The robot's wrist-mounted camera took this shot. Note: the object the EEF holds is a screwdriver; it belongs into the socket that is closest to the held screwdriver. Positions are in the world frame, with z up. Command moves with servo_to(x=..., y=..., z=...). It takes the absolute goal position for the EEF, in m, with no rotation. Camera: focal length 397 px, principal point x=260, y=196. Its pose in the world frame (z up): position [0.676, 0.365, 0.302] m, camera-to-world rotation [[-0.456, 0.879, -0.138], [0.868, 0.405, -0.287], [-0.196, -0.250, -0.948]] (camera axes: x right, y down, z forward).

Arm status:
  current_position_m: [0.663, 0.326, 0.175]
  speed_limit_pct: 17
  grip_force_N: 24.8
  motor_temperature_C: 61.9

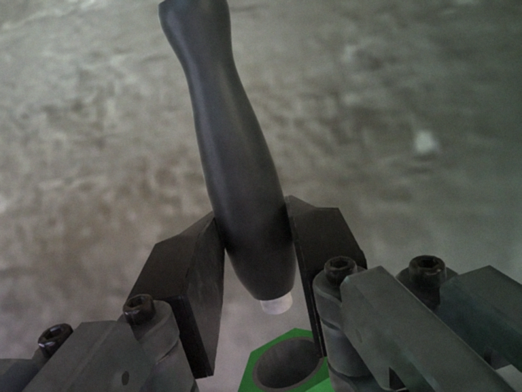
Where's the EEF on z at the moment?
0.175 m
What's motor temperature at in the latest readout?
61.9 C
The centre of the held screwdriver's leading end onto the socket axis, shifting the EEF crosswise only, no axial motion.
servo_to(x=0.667, y=0.326, z=0.179)
